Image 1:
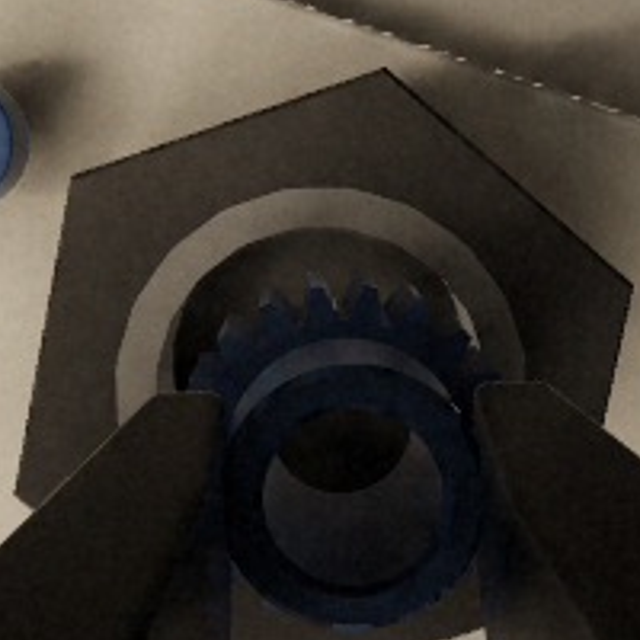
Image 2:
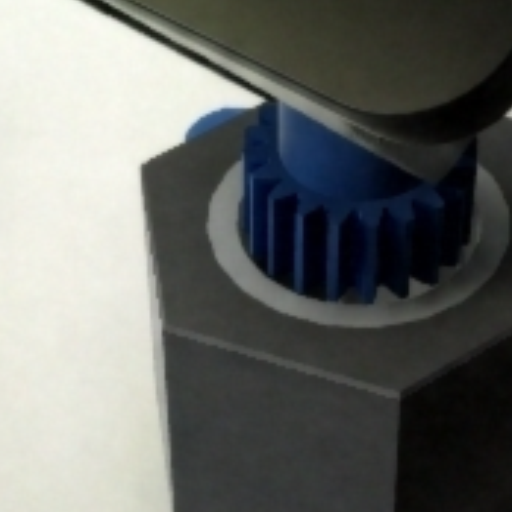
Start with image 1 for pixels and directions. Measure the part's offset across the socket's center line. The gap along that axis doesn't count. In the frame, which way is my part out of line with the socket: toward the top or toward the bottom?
bottom
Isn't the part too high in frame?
No
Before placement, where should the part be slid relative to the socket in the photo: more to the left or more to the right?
It should be slid more to the left.
